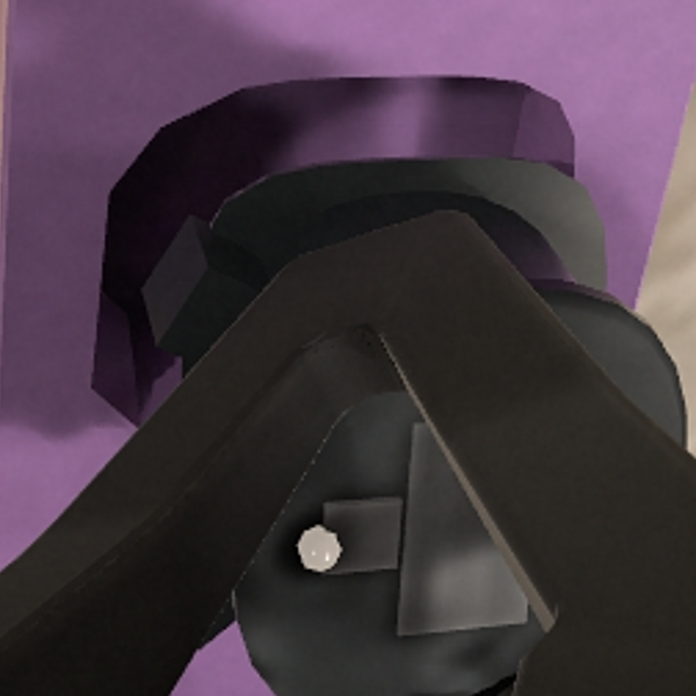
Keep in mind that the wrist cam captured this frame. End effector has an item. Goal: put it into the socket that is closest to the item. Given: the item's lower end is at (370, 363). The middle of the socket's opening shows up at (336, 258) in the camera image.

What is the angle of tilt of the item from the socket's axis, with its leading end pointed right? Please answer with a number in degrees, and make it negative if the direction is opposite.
-6
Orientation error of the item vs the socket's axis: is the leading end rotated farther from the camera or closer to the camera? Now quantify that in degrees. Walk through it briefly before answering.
If it were straight, the item would be seen about 48° from end-on
It's seen about 34° from end-on
Its rear end leans 48 - 34 = 14° closer to the camera, so its leading end points farther from the camera
Answer: 14° farther
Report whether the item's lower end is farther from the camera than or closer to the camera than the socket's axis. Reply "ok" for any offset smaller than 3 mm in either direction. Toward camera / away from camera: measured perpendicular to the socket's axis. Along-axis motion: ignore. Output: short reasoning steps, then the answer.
Leading end at (370, 363), socket at (336, 258)
Gap along the axis ≈ 7.9 mm
Pushed straight in, it lands at (351, 292)
Its miss has a component of 36.8 px farther from the camera
Scale that way ≈ 8.81 px/mm
Offset = 36.8 / 8.81 = 4.2 mm
Answer: Farther
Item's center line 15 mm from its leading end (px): (422, 472)
